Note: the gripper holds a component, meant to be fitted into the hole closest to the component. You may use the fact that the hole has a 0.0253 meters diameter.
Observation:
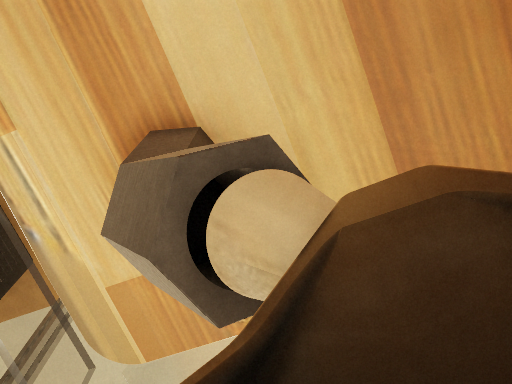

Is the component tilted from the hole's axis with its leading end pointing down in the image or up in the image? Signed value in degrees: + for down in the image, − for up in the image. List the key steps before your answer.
Leading end at [268, 234]
10 mm back along its center line: [288, 243]
If it were straight, that would be at [293, 239]
The difference has a component of 5.4 px down in the image
At about 5.82 px/mm, that's 5.4 / 5.82 = 0.9 mm
Its back end leans asin(0.9 / 10) = 5° that way, so its leading end points up in the image
Final answer: -5

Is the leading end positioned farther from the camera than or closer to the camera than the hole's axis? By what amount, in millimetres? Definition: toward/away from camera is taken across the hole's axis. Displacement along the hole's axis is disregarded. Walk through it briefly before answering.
Leading end at [268, 234], hole at [245, 229]
Gap along the axis ≈ 9.8 mm
Pushed straight in, it lands at [247, 230]
Its miss has a component of 1.4 px farther from the camera
Scale that way ≈ 4.44 px/mm
Offset = 1.4 / 4.44 = 0.3 mm
Final answer: 0.3 mm farther

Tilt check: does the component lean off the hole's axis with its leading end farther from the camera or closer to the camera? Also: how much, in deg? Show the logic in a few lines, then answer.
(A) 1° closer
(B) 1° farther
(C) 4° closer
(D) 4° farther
If it were straight, the component would be seen about 27° from end-on
It's seen about 23° from end-on
Its back end leans 27 - 23 = 4° closer to the camera, so its leading end points farther from the camera
Final answer: D
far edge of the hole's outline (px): [298, 240]
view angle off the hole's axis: 24°
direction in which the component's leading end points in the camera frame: [-0.33, -0.09, 0.94]
